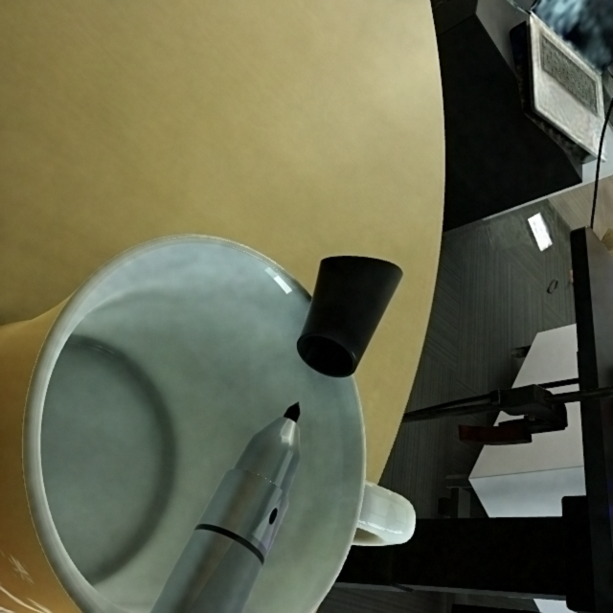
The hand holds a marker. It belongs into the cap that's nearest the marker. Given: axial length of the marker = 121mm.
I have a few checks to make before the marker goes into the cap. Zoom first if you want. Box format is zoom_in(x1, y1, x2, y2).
zoom_in(180, 280, 410, 510)
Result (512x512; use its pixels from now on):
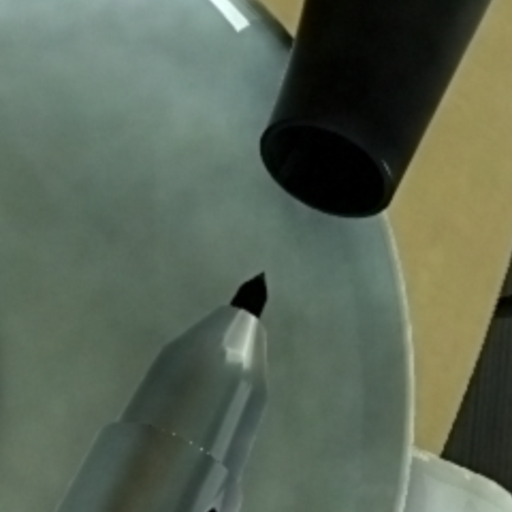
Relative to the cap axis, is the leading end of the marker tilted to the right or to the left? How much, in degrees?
left, 1.6 degrees
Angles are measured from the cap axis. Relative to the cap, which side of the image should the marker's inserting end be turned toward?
Right
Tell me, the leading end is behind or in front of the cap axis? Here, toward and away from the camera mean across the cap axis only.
behind
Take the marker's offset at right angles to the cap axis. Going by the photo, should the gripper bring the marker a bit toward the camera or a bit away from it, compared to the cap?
A bit toward the camera, 2 mm.
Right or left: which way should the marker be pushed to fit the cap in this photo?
It should be pushed to the right.
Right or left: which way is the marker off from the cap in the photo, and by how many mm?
Left, 1 mm
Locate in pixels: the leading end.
(264, 270)
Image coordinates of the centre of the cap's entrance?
(325, 170)
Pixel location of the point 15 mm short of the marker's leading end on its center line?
(207, 389)
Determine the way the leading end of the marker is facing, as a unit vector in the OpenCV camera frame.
[0.37, -0.67, 0.64]
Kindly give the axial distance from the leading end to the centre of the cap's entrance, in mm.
14 mm
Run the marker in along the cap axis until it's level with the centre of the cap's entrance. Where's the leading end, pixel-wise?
(315, 174)
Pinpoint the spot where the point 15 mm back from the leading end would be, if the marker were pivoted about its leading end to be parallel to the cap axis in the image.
(203, 387)
